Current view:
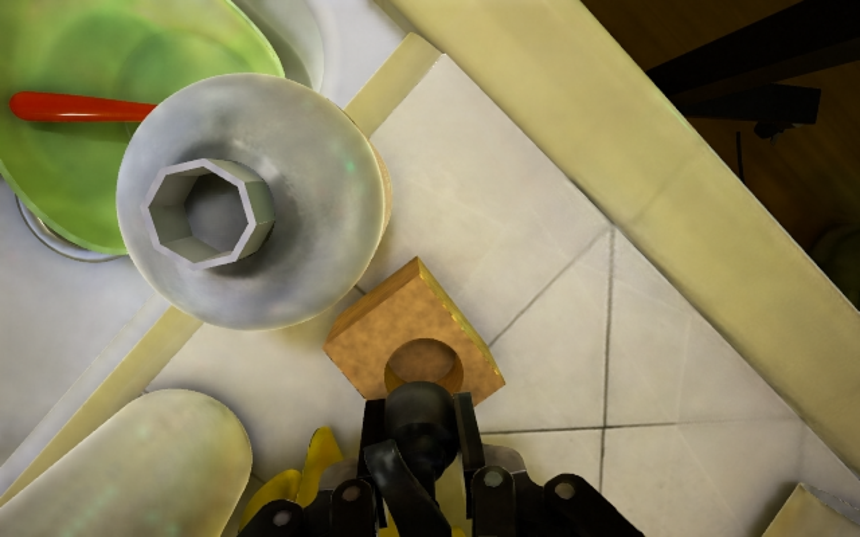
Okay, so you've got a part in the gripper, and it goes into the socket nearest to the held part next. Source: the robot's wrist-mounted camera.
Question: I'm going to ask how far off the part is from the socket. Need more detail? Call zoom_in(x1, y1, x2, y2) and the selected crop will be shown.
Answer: zoom_in(220, 217, 540, 537)
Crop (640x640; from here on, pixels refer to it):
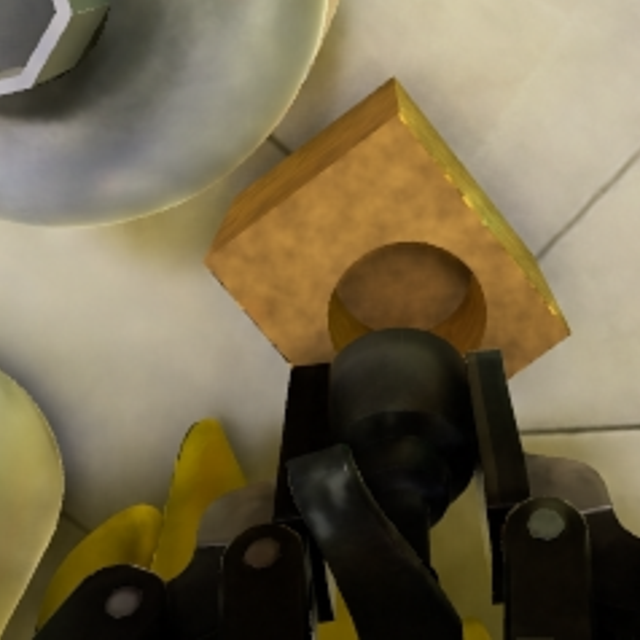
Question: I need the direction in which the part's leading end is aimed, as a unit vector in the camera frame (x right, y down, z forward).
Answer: [-0.06, -0.44, 0.89]
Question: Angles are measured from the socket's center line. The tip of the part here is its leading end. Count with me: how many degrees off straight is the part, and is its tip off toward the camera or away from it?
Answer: 16 degrees, toward the camera.
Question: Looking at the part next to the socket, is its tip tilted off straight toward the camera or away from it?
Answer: Its tip is tilted off toward the camera.
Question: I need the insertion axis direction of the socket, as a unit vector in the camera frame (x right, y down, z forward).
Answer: [-0.05, -0.18, 0.98]
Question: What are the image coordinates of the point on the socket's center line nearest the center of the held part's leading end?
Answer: (410, 352)
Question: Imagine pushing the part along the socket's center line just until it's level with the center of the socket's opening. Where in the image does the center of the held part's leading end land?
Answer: (394, 345)
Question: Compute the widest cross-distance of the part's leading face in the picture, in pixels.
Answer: 143 px
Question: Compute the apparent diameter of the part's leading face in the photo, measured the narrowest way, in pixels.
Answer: 110 px
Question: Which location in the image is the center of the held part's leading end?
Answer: (397, 382)
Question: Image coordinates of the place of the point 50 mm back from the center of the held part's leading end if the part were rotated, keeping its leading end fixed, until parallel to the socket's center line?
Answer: (406, 543)
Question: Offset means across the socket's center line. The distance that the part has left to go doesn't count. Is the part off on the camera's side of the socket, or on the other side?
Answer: the other side
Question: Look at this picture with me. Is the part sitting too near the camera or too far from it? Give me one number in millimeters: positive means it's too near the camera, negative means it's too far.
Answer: -6 mm
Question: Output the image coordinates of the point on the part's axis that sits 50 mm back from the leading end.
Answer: (411, 623)
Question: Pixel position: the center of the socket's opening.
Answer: (407, 318)
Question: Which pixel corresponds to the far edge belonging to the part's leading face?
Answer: (401, 436)
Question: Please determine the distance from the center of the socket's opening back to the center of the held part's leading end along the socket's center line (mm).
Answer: 17 mm
